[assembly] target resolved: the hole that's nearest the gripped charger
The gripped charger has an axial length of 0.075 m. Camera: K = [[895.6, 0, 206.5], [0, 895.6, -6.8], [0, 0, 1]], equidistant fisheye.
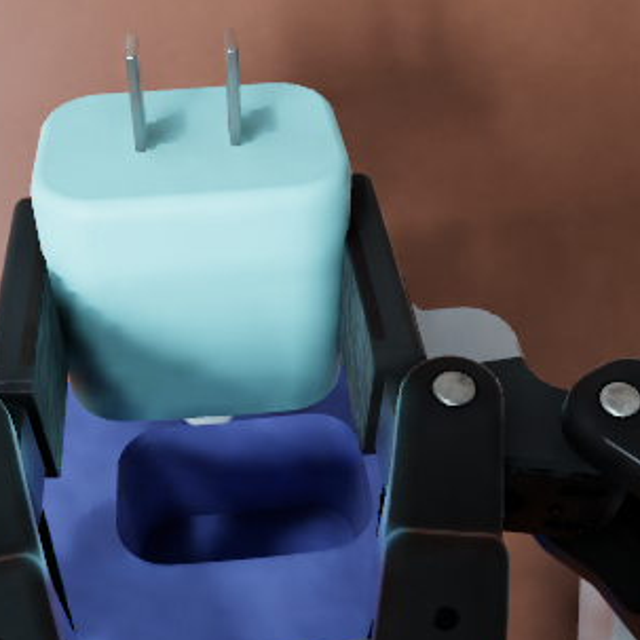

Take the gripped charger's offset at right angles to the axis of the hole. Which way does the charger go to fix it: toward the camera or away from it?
Toward the camera, 9.2 mm.
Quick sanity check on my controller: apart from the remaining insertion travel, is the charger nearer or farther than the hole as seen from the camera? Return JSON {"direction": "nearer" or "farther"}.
{"direction": "farther"}
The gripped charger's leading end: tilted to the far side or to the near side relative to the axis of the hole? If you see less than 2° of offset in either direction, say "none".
none
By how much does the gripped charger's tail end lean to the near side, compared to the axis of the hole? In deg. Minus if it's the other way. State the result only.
0
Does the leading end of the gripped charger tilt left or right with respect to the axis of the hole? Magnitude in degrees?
1° left
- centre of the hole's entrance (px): [242, 486]
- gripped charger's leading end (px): [209, 415]
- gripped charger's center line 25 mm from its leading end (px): [201, 318]
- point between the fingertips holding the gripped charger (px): [195, 225]
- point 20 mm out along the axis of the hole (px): [236, 419]
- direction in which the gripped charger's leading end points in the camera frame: [0.05, 0.91, 0.41]
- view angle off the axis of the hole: 34°
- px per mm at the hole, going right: 5.7
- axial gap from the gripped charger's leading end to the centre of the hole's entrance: 10.2 mm
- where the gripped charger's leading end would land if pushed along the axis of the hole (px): [213, 448]
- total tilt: 1°
